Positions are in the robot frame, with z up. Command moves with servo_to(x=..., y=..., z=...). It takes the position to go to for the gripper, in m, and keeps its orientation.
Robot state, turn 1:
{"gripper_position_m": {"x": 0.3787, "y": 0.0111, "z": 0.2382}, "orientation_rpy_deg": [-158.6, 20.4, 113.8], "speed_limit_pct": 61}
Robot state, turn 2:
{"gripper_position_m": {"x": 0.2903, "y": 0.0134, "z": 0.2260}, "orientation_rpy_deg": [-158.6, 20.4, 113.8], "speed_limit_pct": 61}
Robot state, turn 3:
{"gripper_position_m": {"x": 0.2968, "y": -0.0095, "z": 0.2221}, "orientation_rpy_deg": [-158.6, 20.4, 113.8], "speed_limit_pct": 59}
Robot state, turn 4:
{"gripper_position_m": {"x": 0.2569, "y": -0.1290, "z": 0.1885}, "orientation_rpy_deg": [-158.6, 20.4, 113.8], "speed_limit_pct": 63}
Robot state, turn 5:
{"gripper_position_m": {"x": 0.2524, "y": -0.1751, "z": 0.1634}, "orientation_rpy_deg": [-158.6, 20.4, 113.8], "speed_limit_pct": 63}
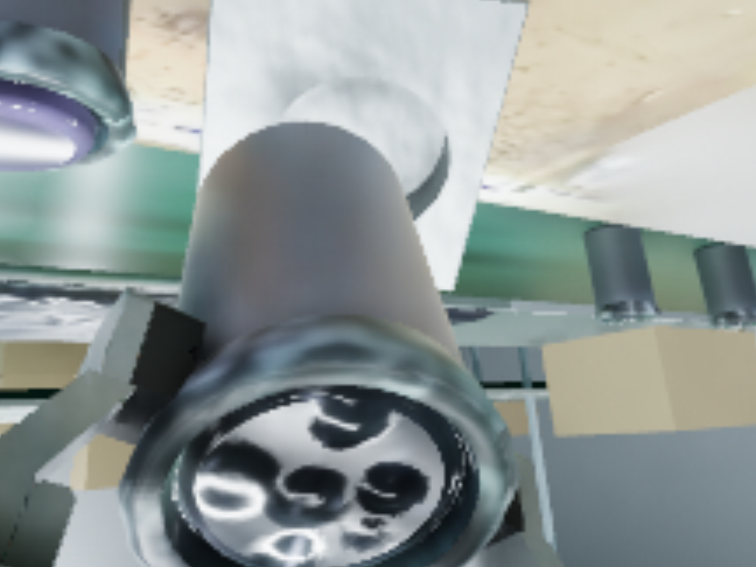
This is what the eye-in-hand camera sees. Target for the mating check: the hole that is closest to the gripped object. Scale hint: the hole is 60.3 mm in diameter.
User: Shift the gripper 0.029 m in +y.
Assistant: servo_to(x=0.2524, y=-0.1461, z=0.1634)

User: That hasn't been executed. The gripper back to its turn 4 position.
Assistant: servo_to(x=0.2569, y=-0.1290, z=0.1885)
